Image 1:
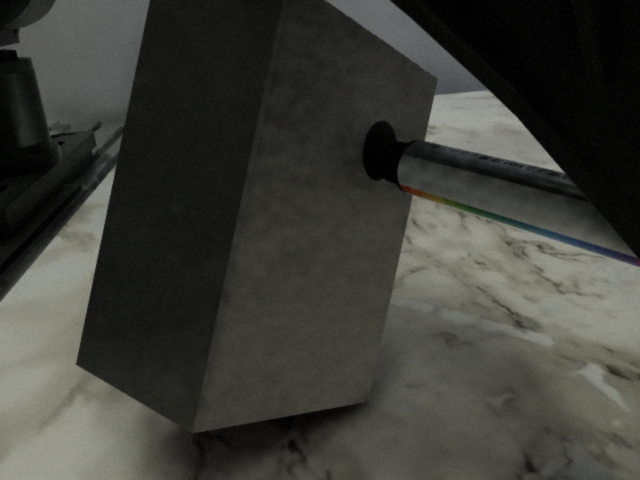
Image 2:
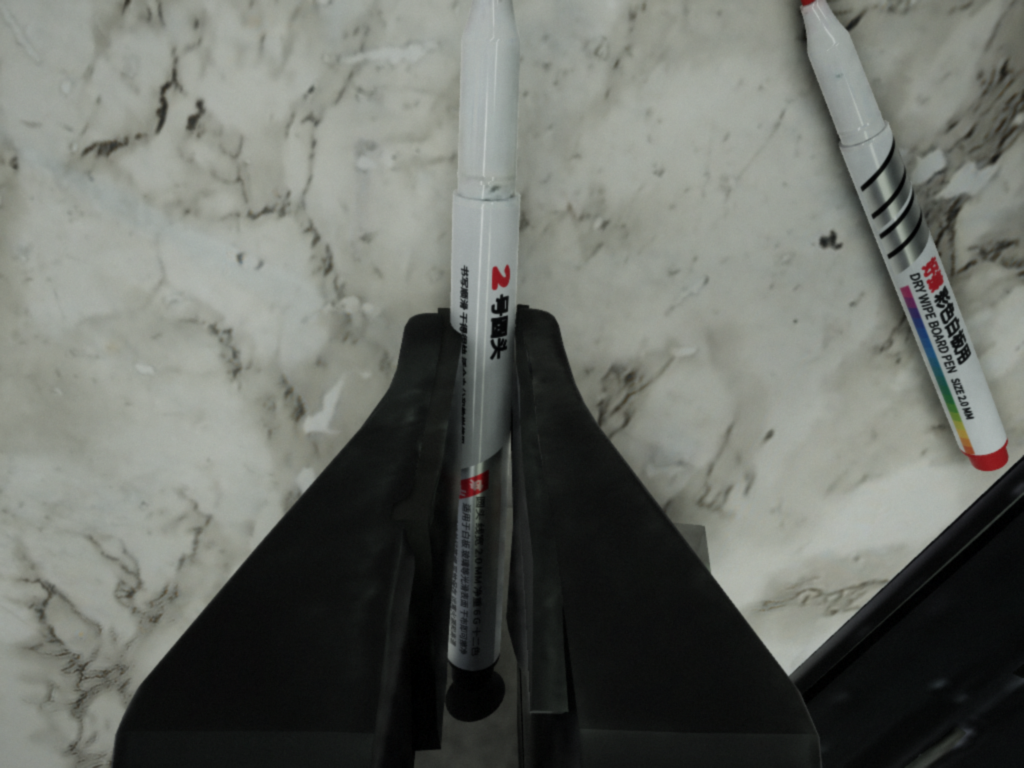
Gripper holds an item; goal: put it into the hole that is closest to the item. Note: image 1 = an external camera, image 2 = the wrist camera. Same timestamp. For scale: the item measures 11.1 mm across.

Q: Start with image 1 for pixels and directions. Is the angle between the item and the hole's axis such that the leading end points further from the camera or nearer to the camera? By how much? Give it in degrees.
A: Further, 14.8°
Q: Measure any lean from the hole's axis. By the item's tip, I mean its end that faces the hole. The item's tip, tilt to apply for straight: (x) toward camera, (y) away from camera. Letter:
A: x
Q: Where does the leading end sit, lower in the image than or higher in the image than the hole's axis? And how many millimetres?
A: Lower, 1.9 mm
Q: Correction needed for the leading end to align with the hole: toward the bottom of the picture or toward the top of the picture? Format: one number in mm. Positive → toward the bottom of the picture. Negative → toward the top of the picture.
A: -1.9
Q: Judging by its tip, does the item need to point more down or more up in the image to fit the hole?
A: down
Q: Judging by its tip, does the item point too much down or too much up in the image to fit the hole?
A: up
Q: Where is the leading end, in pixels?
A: [393, 161]
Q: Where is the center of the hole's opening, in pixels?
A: [380, 151]
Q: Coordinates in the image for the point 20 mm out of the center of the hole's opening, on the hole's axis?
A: [464, 159]
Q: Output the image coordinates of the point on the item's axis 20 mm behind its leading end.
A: [462, 180]
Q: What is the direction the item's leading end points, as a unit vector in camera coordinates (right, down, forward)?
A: [-0.56, -0.28, 0.78]
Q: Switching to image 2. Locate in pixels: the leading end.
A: [472, 675]
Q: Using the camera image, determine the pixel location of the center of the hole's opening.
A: [475, 694]
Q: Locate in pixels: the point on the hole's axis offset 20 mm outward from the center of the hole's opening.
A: [449, 627]
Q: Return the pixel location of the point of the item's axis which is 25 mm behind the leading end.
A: [474, 583]
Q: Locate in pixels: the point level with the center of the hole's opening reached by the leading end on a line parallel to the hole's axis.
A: [476, 686]
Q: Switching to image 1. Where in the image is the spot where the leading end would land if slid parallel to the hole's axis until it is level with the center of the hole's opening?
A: [380, 159]
